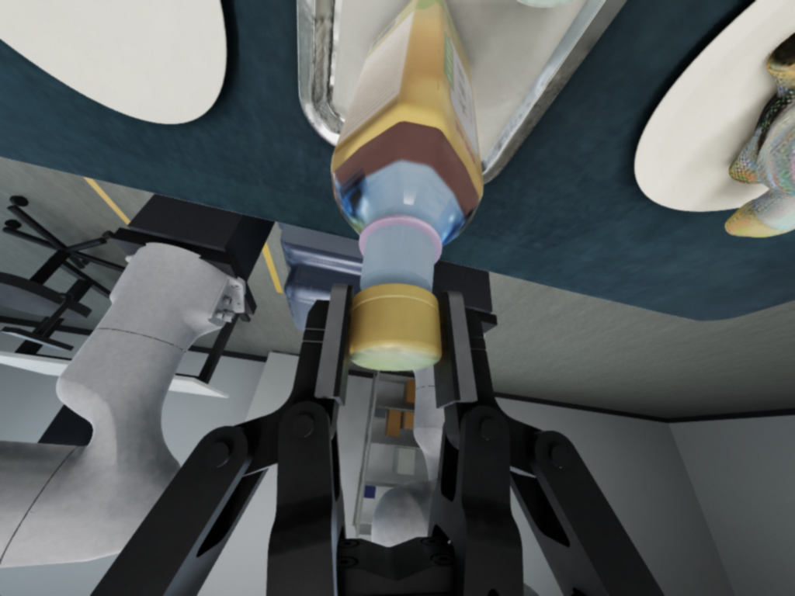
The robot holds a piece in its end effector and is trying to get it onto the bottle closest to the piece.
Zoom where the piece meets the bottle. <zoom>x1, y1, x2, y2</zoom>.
<zoom>320, 250, 450, 380</zoom>
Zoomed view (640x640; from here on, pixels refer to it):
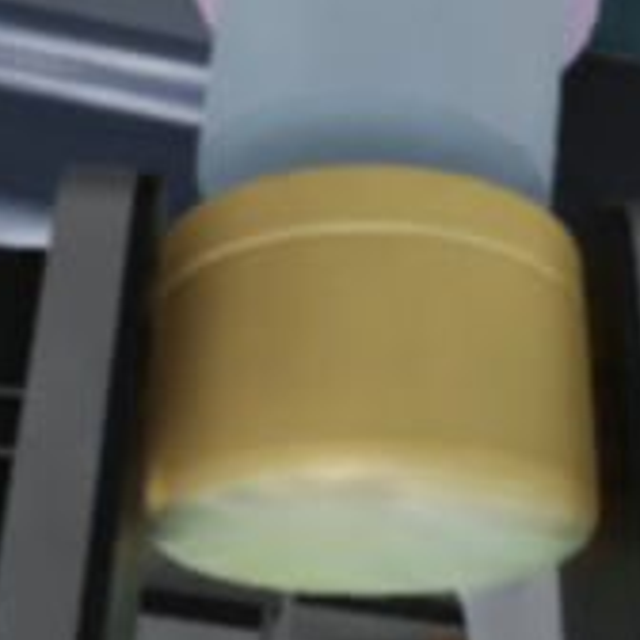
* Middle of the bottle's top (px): [372, 197]
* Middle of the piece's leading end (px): [368, 272]
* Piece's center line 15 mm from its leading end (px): [368, 460]
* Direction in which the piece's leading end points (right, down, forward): [0.00, -0.87, 0.48]
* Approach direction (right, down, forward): [0.10, -0.86, 0.51]
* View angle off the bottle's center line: 58°
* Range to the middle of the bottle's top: 9.8 cm
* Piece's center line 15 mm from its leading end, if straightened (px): [347, 457]
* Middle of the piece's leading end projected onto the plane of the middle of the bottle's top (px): [374, 221]
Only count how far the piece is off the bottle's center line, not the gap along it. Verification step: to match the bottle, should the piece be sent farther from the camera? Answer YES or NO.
NO
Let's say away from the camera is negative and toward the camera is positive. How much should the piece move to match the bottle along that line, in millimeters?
+3.4 mm
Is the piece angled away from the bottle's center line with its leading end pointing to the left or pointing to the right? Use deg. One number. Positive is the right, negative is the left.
-6
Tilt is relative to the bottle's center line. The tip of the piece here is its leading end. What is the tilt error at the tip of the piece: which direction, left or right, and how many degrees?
Left, 6°
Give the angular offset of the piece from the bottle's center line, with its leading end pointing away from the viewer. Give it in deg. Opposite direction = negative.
-1
